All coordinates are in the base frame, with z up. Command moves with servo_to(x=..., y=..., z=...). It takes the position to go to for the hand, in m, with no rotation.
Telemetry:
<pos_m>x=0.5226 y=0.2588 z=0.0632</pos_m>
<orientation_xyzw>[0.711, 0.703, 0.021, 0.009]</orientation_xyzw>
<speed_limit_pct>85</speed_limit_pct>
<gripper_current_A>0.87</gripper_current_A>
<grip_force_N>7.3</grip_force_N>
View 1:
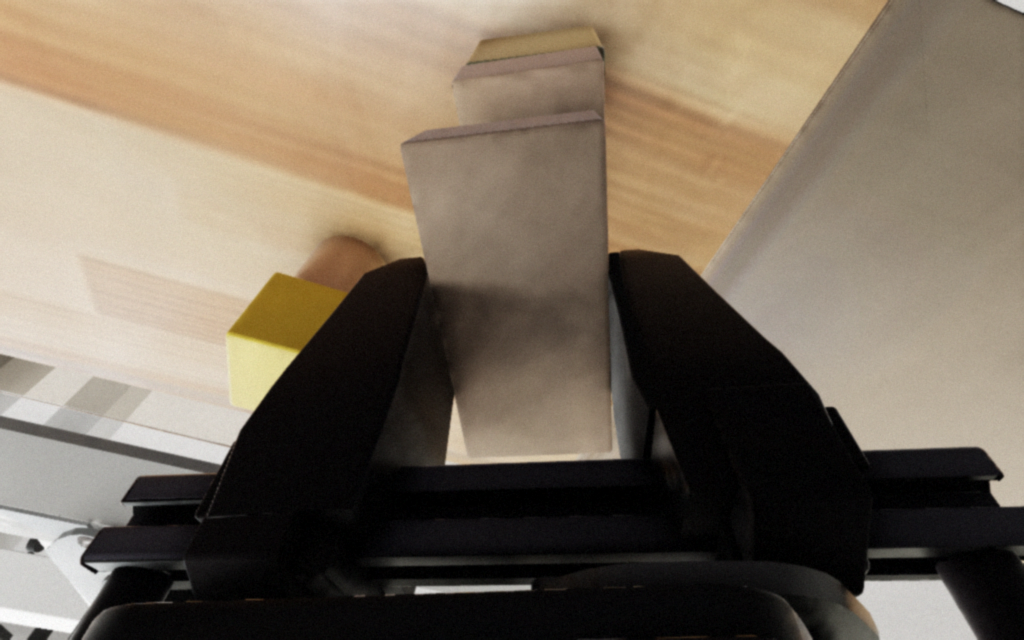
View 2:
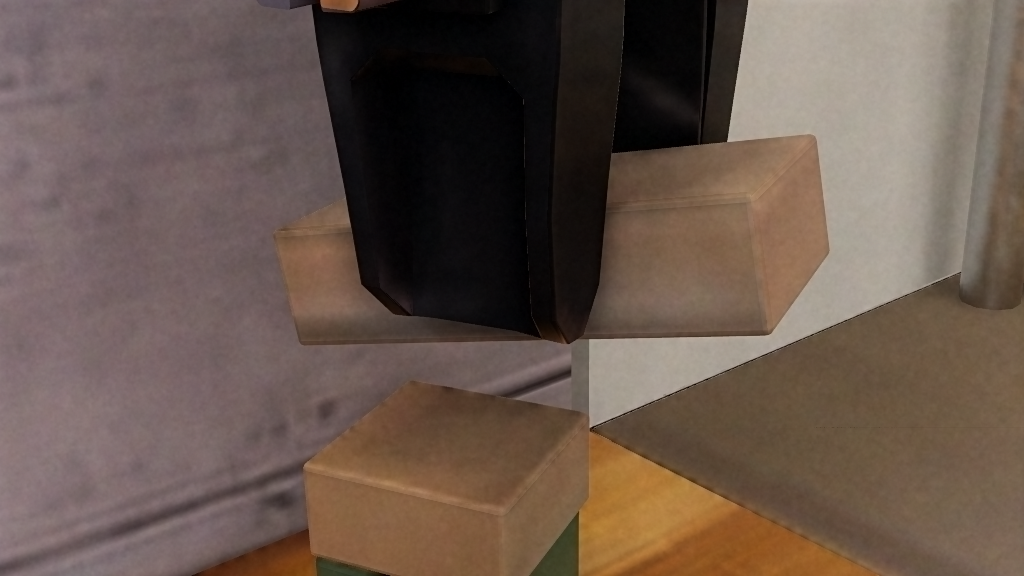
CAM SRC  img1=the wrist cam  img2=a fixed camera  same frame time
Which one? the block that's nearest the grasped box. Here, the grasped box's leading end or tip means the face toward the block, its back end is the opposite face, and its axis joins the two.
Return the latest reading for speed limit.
85%
